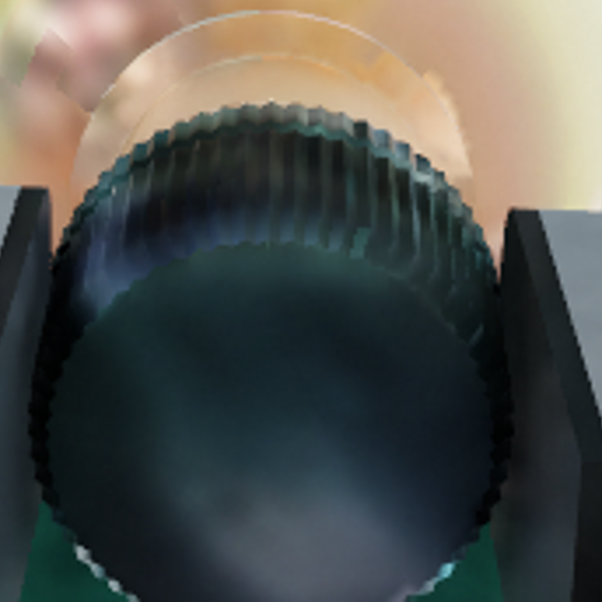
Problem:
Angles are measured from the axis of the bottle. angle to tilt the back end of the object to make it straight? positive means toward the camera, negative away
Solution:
+10°
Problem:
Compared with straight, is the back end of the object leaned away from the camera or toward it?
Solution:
Away from the camera
